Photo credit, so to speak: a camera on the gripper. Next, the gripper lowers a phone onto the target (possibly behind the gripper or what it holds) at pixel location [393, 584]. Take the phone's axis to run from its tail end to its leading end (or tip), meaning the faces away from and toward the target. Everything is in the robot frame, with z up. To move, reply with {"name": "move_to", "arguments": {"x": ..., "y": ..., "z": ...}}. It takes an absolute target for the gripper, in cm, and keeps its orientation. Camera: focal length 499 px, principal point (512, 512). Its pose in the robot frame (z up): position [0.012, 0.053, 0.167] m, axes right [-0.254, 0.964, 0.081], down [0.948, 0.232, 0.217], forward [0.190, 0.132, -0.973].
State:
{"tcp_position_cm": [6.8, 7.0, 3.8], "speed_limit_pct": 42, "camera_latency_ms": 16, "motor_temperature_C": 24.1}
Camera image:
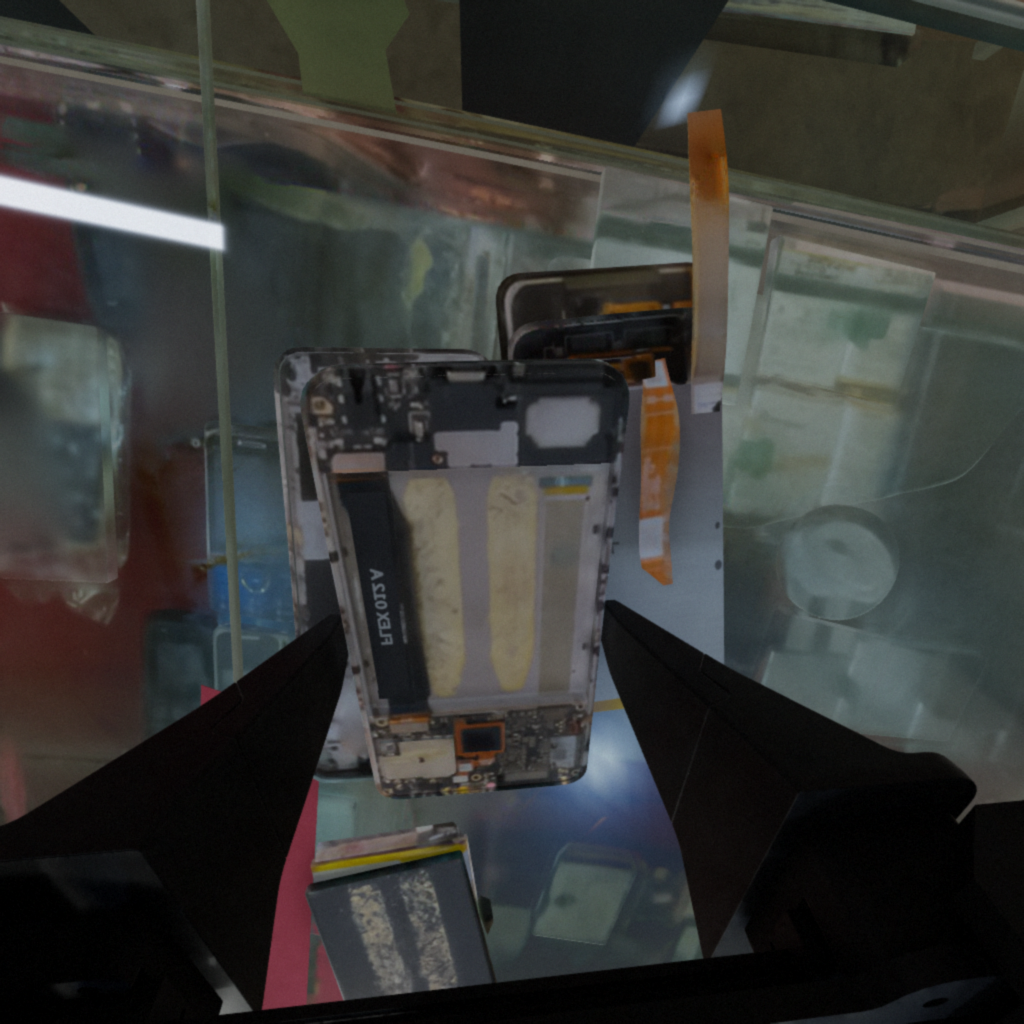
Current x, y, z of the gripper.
[6.8, 7.0, 3.8]
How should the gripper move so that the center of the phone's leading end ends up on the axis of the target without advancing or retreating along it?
{"name": "move_to", "arguments": {"x": 7.6, "y": 4.4, "z": 3.8}}
